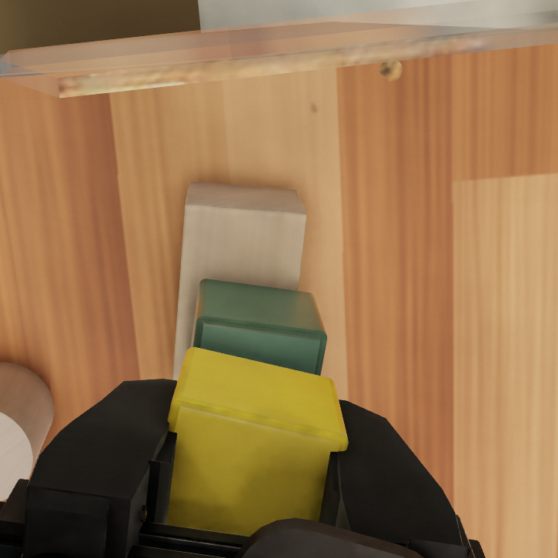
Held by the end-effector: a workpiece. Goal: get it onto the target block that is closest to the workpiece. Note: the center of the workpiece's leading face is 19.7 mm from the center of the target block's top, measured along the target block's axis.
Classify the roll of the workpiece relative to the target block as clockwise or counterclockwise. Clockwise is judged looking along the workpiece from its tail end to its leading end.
clockwise
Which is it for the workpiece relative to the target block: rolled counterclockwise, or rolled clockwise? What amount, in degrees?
5 degrees clockwise
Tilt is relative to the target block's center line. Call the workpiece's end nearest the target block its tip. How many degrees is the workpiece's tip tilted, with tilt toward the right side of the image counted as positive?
2°
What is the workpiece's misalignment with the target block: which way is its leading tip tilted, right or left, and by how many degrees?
Right, 2 degrees
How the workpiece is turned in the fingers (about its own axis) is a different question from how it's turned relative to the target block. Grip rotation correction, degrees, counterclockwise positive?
+6°
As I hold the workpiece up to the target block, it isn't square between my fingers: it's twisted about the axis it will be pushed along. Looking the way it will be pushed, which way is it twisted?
Clockwise
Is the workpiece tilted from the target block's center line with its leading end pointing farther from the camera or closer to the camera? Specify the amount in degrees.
5 degrees farther
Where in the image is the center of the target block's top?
(253, 387)
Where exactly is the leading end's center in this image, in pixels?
(245, 427)
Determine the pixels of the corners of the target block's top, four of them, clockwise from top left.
(196, 317), (329, 334), (307, 455), (180, 439)
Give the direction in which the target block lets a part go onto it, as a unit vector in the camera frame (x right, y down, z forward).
[0.02, -0.29, 0.96]
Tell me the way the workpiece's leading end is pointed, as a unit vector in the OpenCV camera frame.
[0.06, -0.22, 0.97]
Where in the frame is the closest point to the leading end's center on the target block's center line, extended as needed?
(256, 428)
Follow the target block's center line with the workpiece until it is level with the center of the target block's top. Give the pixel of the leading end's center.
(243, 387)
